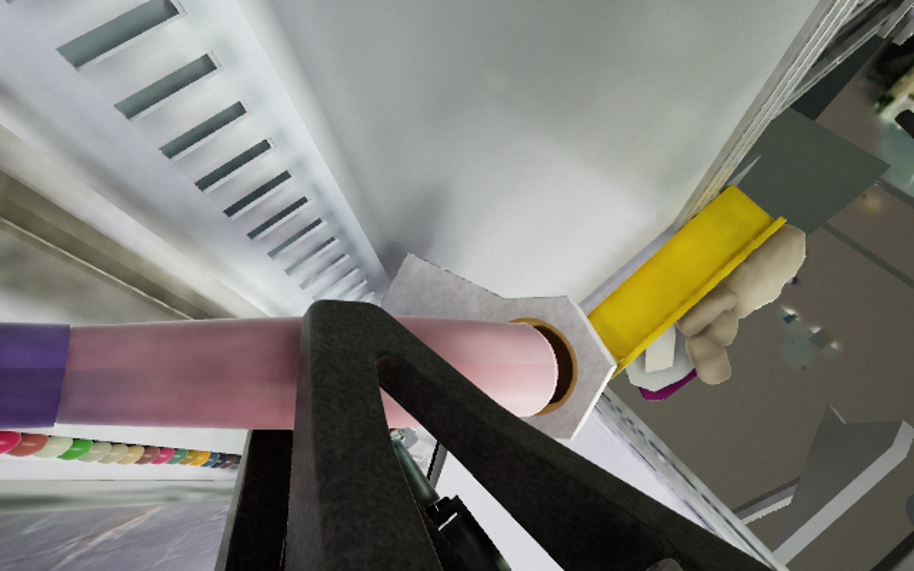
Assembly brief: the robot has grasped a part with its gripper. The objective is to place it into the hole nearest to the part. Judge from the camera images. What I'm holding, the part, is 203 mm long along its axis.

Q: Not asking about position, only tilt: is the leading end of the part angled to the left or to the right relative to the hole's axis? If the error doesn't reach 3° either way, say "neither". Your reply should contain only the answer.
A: Right

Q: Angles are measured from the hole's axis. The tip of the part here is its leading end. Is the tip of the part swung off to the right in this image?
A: Yes.

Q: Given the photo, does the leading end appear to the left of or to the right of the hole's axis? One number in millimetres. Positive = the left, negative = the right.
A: -0.6

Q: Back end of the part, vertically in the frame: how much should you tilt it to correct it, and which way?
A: 2°, up

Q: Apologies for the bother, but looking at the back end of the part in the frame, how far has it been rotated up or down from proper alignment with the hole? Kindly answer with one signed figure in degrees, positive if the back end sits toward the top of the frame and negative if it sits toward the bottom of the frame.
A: -2°

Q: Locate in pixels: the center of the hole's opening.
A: x=528, y=365

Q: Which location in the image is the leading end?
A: x=521, y=366

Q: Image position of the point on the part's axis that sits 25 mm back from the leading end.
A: x=465, y=372

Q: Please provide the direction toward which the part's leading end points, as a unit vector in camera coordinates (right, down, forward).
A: [0.69, 0.08, 0.72]

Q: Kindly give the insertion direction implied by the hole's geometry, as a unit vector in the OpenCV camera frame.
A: [0.38, 0.15, 0.91]

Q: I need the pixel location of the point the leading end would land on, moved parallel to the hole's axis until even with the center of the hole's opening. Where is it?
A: x=530, y=365
